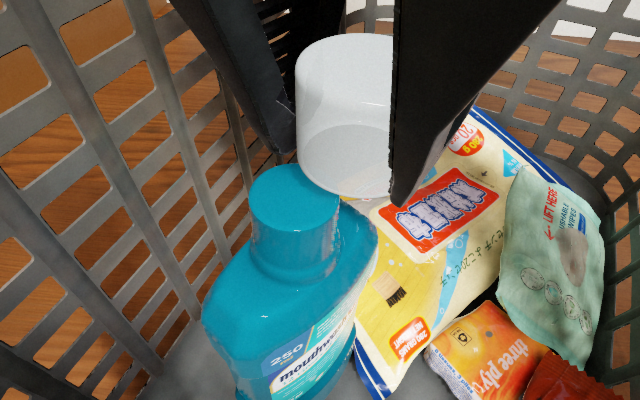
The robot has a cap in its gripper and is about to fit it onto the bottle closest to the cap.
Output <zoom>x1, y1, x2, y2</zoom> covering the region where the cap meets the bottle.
<zoom>190, 0, 530, 340</zoom>
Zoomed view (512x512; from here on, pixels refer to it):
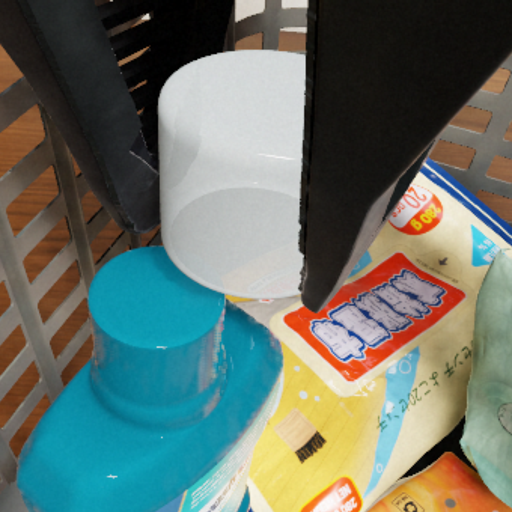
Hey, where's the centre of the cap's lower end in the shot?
(253, 235)
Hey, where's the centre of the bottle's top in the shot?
(157, 290)
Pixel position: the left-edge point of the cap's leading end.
(161, 230)
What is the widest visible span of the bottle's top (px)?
139
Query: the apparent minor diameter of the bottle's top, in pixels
103
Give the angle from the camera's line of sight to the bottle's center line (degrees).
42
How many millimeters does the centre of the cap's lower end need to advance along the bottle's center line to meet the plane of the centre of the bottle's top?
10.6 mm
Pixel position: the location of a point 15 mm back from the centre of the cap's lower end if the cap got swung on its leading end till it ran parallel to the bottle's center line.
(263, 167)
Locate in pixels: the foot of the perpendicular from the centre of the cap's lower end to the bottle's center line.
(155, 249)
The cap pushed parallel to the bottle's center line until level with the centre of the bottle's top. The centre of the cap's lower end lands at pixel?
(247, 276)
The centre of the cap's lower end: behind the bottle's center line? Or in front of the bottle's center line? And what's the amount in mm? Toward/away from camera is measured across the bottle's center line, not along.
4.9 mm behind
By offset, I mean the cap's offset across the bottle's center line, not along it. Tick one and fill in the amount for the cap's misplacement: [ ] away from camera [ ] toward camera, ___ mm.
Away from camera, 4.9 mm
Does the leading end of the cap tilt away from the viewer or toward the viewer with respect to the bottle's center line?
Toward
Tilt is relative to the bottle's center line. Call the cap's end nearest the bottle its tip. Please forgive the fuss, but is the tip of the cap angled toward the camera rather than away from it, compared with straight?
Yes
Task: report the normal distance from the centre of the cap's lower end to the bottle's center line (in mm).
17.7
